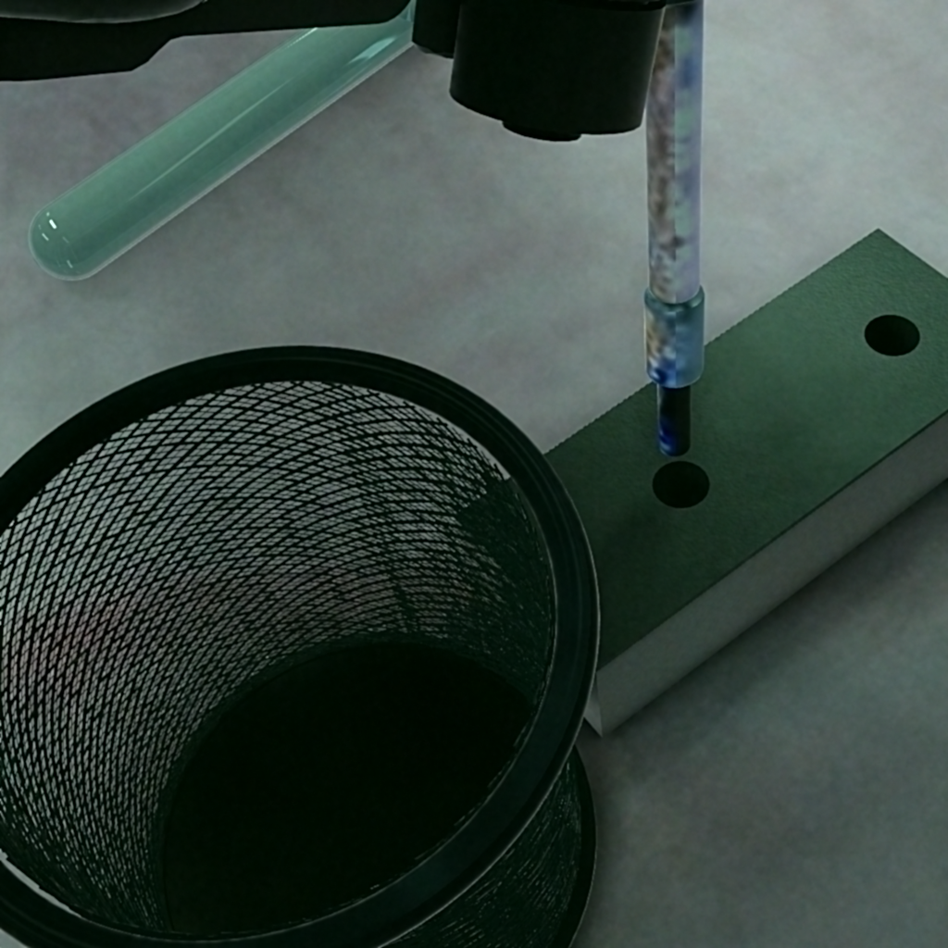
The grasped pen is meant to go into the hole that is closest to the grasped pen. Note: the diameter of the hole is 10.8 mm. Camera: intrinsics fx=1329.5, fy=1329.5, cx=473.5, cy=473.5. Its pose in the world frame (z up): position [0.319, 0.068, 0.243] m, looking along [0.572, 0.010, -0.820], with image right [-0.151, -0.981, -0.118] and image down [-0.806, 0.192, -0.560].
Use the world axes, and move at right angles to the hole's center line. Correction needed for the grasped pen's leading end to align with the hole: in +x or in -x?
-x

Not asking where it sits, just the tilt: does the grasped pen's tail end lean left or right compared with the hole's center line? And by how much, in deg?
Left, 1°

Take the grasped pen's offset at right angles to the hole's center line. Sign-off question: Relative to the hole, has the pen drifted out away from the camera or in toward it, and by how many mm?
Out away from the camera, 3 mm

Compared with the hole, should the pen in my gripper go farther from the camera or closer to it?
It should go closer to the camera.

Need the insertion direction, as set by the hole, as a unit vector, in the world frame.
[0.00, 0.00, -1.00]

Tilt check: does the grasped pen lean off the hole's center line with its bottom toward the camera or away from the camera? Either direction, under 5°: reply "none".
Toward

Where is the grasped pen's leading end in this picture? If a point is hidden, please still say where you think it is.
(674, 448)

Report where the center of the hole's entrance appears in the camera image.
(680, 484)

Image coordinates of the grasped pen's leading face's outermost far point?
(674, 437)

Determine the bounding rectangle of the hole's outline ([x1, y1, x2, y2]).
[652, 460, 709, 508]

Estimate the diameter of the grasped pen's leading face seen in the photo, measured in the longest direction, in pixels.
32 px

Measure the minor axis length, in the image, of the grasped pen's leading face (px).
22 px

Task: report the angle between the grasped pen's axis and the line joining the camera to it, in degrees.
45°

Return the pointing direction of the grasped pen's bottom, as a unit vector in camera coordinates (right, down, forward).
[0.11, 0.70, 0.71]

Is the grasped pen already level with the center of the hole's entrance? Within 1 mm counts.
No

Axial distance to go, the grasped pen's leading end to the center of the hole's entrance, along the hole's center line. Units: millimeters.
7 mm

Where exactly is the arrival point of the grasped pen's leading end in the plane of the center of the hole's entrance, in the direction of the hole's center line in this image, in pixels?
(674, 470)

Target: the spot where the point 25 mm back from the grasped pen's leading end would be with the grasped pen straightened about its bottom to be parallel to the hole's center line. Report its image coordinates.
(675, 364)
